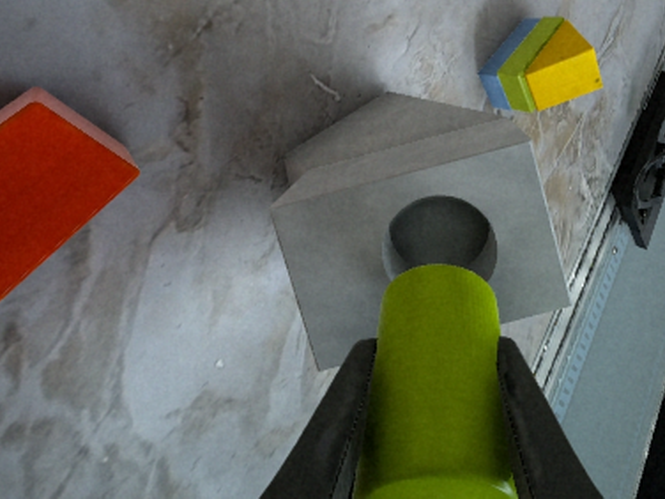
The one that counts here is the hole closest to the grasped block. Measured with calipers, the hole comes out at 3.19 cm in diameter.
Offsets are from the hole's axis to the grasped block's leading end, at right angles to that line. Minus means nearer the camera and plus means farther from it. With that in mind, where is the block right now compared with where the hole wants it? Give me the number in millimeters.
+7 mm
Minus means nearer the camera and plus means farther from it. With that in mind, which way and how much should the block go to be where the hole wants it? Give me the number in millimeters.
-7 mm
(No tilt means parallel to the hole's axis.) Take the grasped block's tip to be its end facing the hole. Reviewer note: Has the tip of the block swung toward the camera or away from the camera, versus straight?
The tip has swung 20.4° toward the camera.
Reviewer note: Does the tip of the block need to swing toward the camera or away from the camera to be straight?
The tip needs to swing 20.4° away from the camera.
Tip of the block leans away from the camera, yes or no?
No
